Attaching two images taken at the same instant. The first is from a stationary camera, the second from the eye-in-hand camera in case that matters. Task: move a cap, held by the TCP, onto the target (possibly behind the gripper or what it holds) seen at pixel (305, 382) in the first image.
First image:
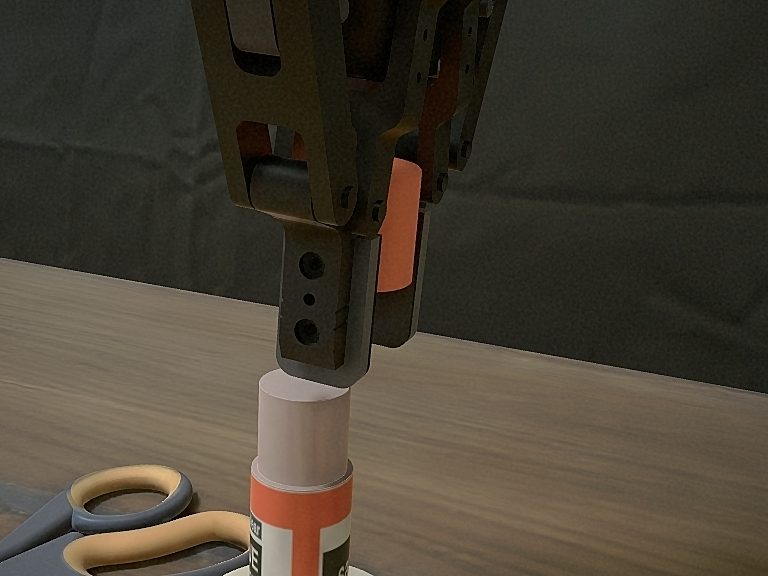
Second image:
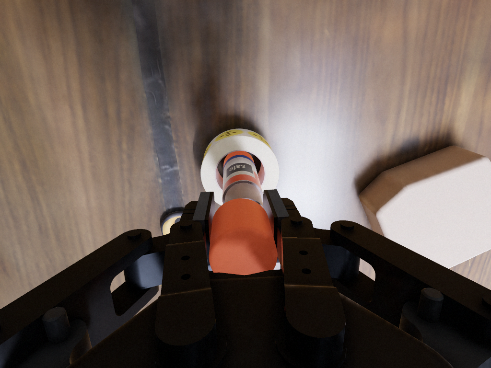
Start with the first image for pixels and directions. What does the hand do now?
Shift the cap 12 mm to the left and 2 mm away from the viewer. Then slide it straight on.
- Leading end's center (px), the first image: (358, 275)
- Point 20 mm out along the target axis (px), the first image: (307, 309)
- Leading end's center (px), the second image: (240, 224)
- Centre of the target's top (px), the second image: (245, 216)
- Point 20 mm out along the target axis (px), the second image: (247, 234)
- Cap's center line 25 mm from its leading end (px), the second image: (243, 253)
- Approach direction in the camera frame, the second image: [-0.06, -0.37, 0.93]
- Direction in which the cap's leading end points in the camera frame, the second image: [-0.05, -0.34, 0.94]
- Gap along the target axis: 30 mm
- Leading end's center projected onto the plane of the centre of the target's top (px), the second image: (238, 198)
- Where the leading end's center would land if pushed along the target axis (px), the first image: (352, 386)

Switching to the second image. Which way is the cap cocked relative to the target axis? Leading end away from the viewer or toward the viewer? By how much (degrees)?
Away, 2°

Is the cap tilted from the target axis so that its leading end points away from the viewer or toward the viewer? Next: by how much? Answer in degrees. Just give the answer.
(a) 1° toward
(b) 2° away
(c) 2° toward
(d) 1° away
b
